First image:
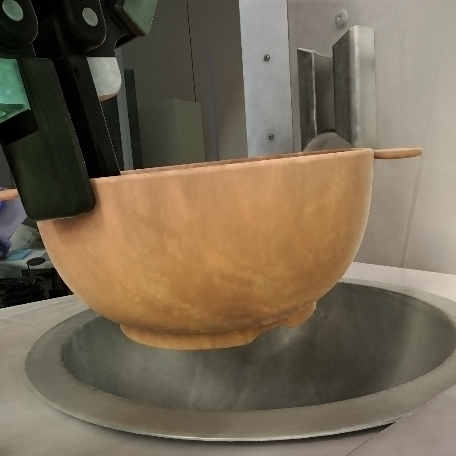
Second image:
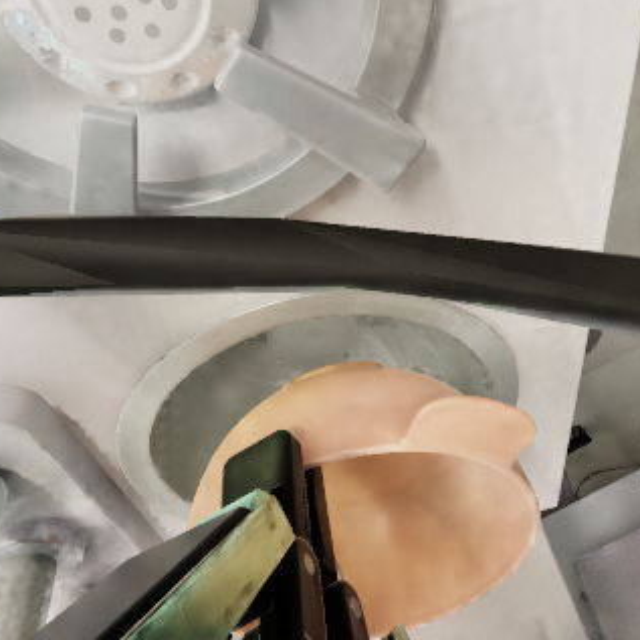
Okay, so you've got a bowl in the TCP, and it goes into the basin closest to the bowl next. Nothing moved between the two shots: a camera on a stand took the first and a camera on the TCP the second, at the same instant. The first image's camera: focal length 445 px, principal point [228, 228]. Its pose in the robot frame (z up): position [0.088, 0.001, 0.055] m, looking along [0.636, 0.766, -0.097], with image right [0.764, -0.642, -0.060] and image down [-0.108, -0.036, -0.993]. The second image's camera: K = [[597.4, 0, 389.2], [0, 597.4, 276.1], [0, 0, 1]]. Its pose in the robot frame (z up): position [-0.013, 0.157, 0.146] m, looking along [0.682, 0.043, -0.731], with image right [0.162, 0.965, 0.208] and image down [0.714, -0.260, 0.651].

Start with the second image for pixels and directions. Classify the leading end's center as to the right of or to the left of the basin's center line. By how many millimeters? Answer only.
7 mm right
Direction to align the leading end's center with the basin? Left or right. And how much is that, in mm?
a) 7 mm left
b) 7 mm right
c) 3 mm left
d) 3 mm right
a
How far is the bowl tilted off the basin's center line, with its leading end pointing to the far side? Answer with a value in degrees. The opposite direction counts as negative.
4.1
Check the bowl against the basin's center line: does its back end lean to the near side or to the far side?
Near side
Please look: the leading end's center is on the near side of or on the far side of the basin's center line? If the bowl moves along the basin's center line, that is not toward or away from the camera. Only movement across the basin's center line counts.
Near side
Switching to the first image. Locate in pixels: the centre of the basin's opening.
[255, 320]
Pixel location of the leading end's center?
[218, 309]
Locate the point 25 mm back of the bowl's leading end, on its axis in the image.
[211, 247]
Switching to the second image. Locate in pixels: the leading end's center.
[348, 426]
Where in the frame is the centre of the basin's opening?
[331, 436]
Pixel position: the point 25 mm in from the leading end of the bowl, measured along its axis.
[357, 480]
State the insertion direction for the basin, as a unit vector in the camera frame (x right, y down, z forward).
[-0.21, -0.65, 0.73]
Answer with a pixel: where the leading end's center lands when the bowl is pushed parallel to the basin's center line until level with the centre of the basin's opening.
[346, 416]
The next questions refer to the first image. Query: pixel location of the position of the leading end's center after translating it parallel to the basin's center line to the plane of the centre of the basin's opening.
[219, 322]
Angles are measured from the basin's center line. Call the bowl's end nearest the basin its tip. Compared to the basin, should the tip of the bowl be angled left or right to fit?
Left.
